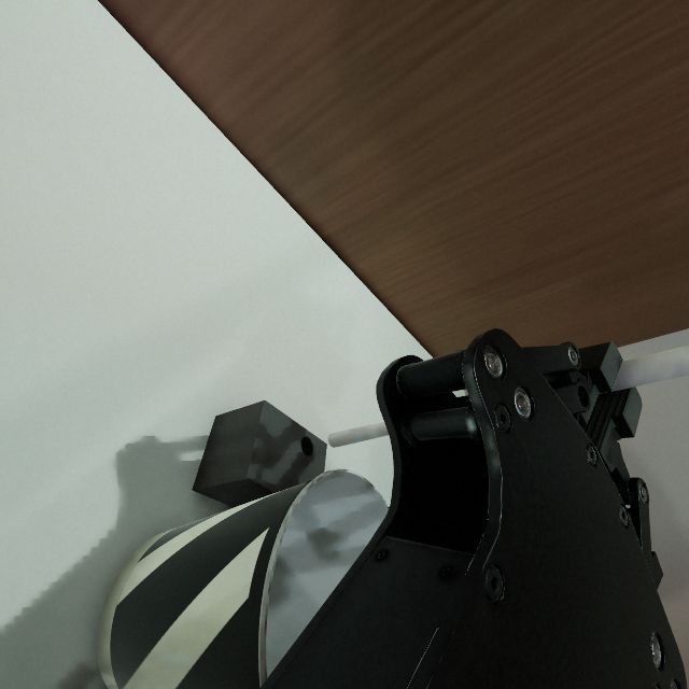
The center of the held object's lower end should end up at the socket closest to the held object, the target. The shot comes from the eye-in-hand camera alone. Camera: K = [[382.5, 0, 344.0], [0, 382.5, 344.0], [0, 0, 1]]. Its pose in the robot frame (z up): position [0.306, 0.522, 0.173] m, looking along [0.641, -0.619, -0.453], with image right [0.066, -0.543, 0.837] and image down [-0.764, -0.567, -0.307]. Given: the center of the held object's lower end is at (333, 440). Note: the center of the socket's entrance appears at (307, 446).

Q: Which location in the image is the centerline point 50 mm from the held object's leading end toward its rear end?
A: (407, 423)

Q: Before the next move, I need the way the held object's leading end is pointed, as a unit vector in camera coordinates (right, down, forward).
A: [-0.68, 0.31, 0.66]

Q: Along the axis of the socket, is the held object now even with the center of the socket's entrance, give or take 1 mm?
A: no

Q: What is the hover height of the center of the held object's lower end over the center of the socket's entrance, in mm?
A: 21.4 mm

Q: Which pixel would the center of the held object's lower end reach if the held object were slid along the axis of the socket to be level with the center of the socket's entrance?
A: (301, 447)

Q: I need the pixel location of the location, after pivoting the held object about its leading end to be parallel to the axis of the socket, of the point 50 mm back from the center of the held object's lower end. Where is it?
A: (420, 419)

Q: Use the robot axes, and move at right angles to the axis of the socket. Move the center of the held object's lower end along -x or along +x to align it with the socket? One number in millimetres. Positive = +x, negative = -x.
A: 2.9

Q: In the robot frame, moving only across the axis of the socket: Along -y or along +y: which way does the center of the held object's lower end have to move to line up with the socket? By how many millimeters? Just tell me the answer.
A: -y, 4.6 mm

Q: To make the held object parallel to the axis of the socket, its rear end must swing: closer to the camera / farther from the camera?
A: farther

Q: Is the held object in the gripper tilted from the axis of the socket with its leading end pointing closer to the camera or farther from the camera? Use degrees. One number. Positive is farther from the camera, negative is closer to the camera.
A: 14.7

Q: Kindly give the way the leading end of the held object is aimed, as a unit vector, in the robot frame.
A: [0.14, -0.21, -0.97]

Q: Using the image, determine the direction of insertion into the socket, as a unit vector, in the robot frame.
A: [0.00, 0.00, -1.00]

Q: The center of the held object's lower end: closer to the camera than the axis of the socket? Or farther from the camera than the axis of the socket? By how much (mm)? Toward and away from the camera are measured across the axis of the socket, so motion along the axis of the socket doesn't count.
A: closer, 5.4 mm

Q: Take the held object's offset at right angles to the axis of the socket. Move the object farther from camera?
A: Yes

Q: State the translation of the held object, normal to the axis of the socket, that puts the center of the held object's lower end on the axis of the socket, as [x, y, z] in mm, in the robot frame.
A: [2.9, -4.6, 0.0]
